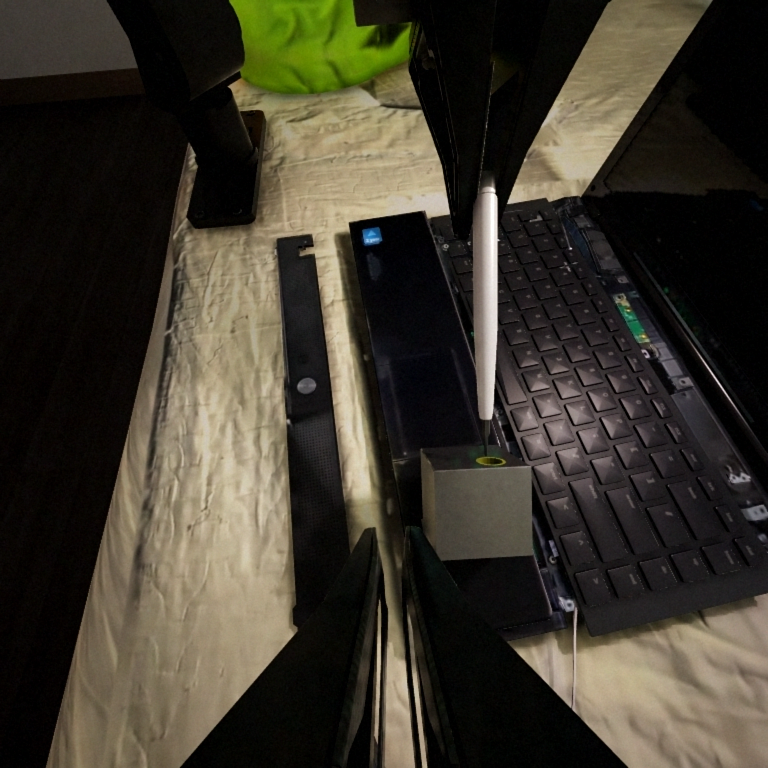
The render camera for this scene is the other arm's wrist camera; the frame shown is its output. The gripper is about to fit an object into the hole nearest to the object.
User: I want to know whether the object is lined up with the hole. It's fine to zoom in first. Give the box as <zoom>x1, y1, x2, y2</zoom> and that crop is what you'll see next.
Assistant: <zoom>430, 380, 530, 480</zoom>
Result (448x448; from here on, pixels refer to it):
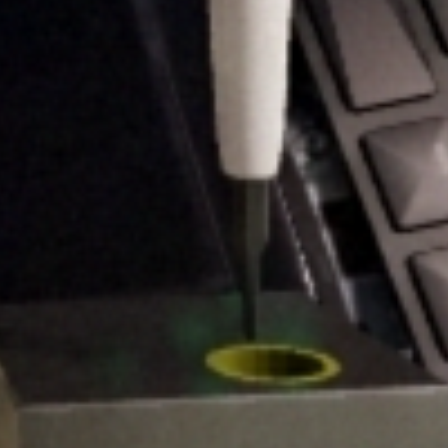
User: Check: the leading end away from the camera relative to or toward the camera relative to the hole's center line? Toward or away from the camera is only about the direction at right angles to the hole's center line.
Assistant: Toward
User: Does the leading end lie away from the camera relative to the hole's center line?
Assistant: No
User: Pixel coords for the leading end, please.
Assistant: (250, 346)
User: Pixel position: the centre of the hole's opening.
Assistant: (271, 363)
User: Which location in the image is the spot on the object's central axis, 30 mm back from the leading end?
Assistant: (249, 71)
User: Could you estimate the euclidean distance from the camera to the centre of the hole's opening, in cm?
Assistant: 16.9 cm
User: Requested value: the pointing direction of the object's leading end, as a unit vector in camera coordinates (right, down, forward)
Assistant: [0.04, 0.99, 0.11]
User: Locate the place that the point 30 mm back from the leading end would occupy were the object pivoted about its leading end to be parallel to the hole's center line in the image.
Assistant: (243, 69)
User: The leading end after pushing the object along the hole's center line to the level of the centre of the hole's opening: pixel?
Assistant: (250, 370)
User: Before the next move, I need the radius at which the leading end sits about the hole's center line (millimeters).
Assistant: 3.8 mm
